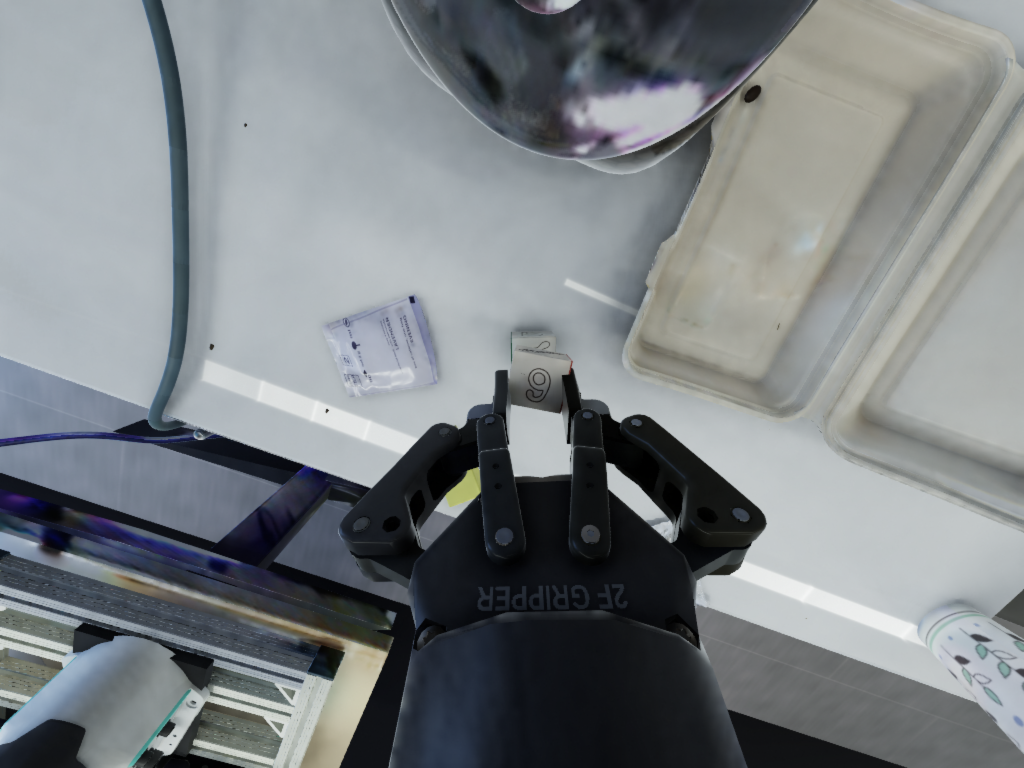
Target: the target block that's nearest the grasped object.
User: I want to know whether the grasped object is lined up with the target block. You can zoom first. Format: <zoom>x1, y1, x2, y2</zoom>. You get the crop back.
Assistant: <zoom>490, 330, 590, 430</zoom>
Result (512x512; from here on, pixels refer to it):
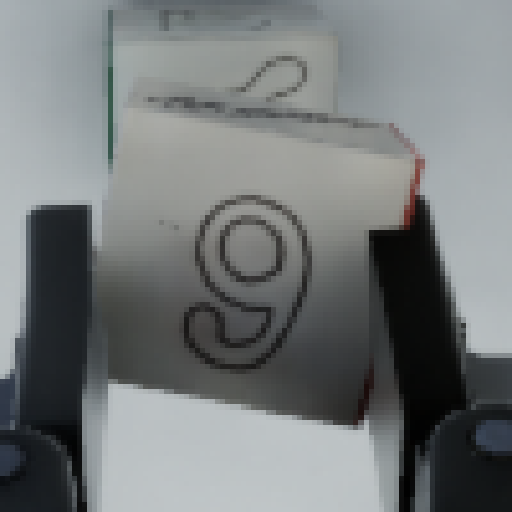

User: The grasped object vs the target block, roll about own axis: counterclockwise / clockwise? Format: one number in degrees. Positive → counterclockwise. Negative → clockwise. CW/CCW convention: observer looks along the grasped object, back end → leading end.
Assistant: -12

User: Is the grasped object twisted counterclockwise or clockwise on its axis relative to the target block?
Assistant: clockwise

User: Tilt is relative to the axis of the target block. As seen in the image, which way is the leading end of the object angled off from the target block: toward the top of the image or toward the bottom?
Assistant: bottom

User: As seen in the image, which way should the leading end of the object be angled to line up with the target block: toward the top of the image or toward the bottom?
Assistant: top

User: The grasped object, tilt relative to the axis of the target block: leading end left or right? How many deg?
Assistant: right, 1°
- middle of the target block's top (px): x=222, y=145
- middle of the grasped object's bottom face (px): x=237, y=219
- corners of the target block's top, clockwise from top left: x=103, y=38, x=340, y=33, x=337, y=248, x=109, y=253
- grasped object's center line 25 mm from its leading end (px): x=247, y=259
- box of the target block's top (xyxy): [103, 33, 340, 253]
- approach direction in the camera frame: [0.02, -0.29, 0.96]
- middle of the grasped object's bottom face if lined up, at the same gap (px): x=235, y=213
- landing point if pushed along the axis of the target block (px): x=224, y=150
